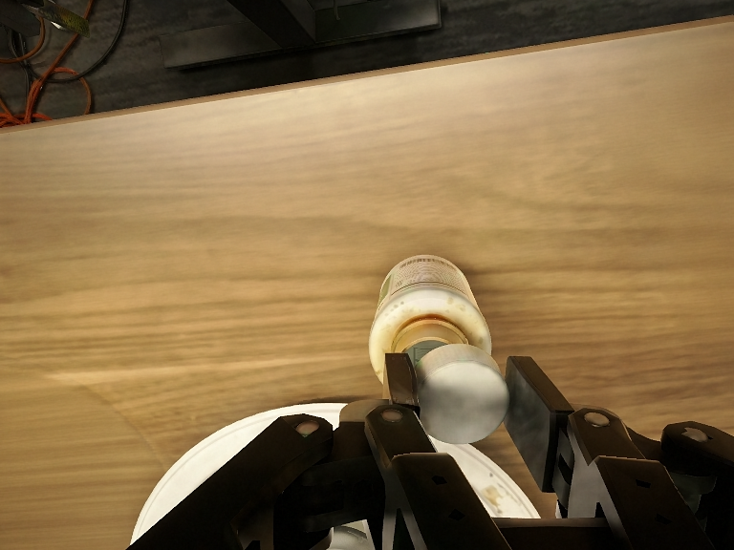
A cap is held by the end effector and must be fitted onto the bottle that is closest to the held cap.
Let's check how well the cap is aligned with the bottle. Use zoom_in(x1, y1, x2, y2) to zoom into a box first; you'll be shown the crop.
zoom_in(370, 280, 570, 480)
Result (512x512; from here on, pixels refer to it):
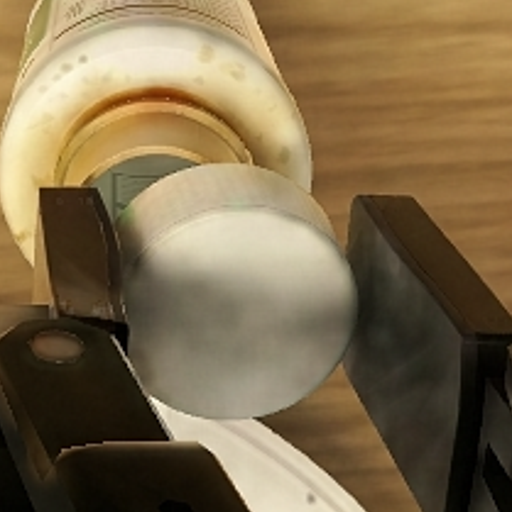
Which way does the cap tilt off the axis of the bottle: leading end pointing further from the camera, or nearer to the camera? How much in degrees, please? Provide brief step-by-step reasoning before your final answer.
If it were straight, the cap would be seen about 23° from end-on
It's seen about 31° from end-on
Its tail end leans 31 - 23 = 8° further from the camera, so its leading end points nearer to the camera
Final answer: Nearer, 8°
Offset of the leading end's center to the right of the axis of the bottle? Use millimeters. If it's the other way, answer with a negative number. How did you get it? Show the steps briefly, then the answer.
Leading end at (217, 269), bottle at (158, 233)
Gap along the axis ≈ 5.8 mm
Pushed straight on, it lands at (214, 250)
Its miss has a component of 53.3 px to the right
Scale that way ≈ 8.4 px/mm
Offset = 53.3 / 8.4 = 6.3 mm
Final answer: 6.3
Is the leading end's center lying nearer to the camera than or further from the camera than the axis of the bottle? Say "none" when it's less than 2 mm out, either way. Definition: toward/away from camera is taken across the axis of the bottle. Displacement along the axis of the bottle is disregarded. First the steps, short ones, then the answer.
Leading end at (217, 269), bottle at (158, 233)
Gap along the axis ≈ 5.8 mm
Pushed straight on, it lands at (214, 250)
Its miss has a component of 22.4 px further from the camera
Scale that way ≈ 7.86 px/mm
Offset = 22.4 / 7.86 = 2.8 mm
Final answer: Further
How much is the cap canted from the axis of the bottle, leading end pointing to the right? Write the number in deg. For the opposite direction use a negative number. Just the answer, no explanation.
-6
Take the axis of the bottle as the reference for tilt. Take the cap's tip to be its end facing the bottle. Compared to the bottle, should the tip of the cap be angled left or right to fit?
Right.
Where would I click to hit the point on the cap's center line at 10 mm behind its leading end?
(234, 313)
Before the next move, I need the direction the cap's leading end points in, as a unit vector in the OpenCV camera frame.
[-0.04, -0.30, 0.95]
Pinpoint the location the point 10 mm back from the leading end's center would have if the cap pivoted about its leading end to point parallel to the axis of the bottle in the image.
(223, 305)
